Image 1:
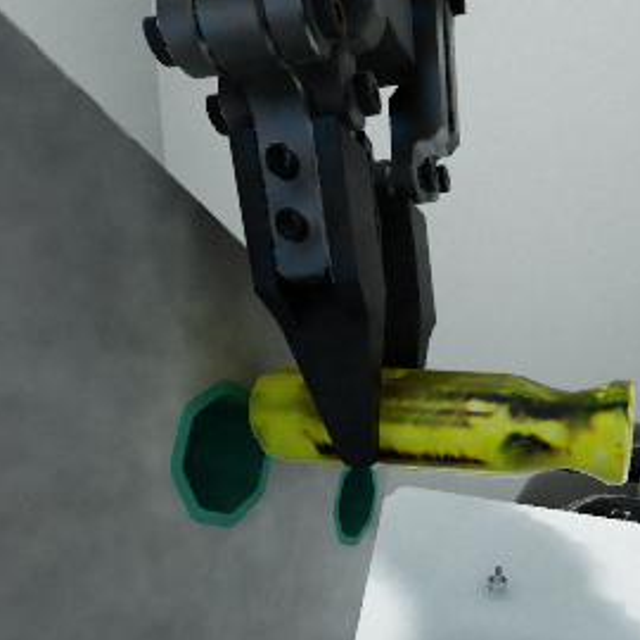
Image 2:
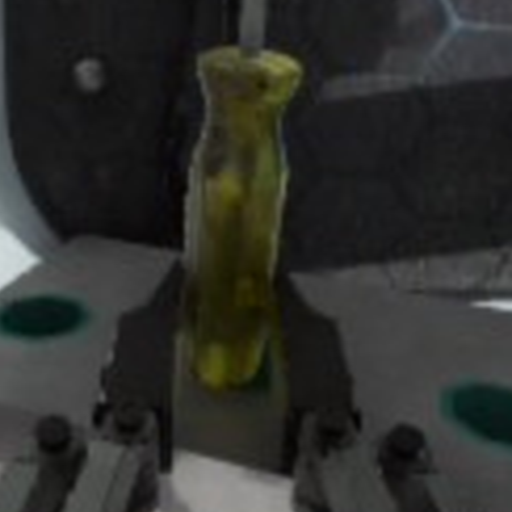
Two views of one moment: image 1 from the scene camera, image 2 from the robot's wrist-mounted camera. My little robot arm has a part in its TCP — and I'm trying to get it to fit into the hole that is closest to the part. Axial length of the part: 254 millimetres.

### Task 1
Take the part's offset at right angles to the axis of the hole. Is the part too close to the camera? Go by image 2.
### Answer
Yes.

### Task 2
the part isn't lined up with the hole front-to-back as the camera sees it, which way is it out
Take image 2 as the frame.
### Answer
forward, toward the camera

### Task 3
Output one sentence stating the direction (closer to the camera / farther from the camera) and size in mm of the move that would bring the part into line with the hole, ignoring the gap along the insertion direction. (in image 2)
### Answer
Move it 10.6 mm farther from the camera.

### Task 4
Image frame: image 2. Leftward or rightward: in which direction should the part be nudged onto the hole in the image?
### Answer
Rightward

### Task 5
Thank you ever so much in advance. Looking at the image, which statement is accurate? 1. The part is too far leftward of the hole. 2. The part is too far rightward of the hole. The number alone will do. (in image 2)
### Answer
1

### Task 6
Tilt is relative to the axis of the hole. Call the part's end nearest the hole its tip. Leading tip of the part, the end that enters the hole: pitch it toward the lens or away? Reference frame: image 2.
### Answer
Toward the lens

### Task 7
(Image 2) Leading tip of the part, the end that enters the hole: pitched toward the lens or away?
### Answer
Away

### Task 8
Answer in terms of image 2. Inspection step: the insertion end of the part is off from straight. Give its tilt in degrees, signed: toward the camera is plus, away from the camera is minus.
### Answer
-4°
